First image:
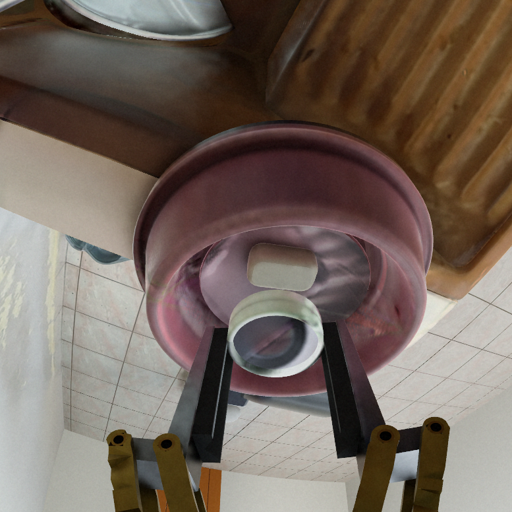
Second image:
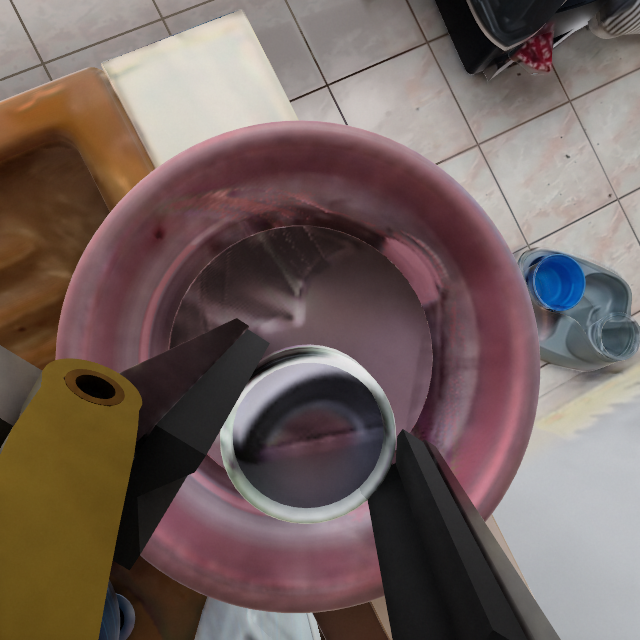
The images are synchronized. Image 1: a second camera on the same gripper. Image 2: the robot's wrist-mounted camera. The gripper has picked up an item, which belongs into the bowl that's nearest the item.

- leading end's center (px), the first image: (275, 325)
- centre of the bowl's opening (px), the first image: (288, 332)
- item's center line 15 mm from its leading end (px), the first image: (275, 345)
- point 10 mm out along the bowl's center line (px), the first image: (289, 346)
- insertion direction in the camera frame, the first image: [-0.02, -0.61, 0.79]
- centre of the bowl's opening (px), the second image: (318, 356)
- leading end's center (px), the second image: (307, 421)
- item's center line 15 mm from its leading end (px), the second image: (309, 438)
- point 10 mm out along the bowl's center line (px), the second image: (322, 357)
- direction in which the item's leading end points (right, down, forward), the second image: [-0.07, -0.07, 1.00]
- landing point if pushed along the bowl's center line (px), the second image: (304, 415)
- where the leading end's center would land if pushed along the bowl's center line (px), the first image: (275, 311)
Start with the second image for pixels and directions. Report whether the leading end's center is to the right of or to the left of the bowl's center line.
left
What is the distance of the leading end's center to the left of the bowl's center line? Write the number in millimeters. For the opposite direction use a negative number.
4.8
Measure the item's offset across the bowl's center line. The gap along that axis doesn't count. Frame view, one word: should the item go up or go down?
up
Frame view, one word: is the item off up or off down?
down
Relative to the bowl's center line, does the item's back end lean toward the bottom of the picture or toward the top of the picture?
down
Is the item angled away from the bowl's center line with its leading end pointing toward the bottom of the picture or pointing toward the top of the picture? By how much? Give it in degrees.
up, 6.4°
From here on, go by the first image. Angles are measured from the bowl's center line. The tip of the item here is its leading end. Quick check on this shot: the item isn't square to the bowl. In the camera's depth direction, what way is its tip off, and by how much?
Away from the camera, 7.3°
